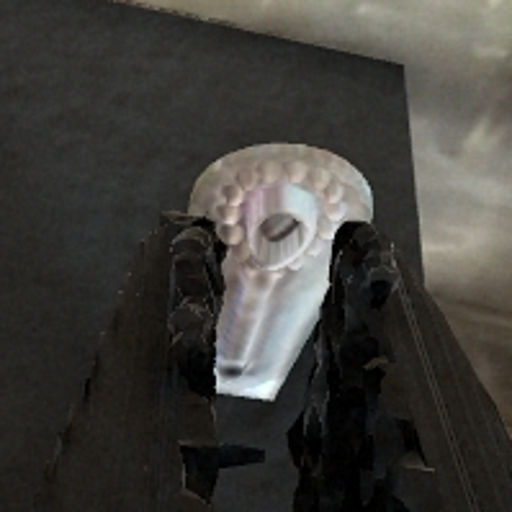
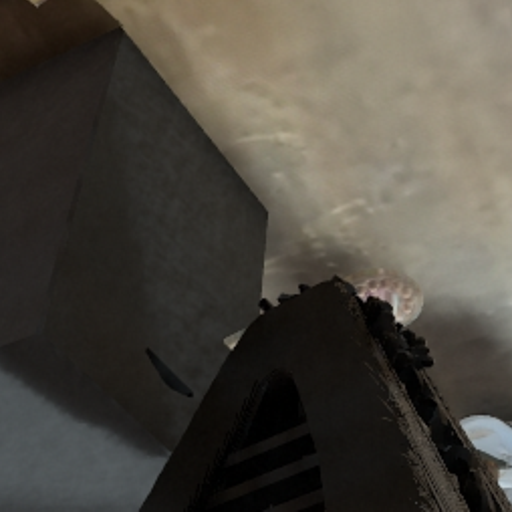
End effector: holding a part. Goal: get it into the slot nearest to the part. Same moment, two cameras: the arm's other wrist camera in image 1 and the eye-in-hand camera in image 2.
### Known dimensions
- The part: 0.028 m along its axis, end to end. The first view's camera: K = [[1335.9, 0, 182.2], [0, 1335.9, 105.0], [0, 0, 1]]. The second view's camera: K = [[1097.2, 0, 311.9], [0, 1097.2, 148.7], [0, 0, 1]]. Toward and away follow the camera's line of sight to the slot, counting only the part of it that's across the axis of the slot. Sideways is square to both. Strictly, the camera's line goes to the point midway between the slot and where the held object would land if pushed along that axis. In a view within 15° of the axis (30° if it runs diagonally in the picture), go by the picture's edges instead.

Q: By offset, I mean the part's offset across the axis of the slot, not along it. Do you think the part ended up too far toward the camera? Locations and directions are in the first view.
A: Yes
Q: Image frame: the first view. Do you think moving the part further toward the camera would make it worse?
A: Yes
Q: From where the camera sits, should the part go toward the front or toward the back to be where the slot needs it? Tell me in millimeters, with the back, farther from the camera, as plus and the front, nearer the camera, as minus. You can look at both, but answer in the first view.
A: +2.2 mm
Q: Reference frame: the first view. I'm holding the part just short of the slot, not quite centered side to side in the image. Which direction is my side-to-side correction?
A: Rightward.
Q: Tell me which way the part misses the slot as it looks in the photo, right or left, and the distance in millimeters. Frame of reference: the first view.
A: Left, 0.7 millimeters
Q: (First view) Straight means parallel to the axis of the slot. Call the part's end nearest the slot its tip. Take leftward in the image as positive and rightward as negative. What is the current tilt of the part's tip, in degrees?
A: -4°
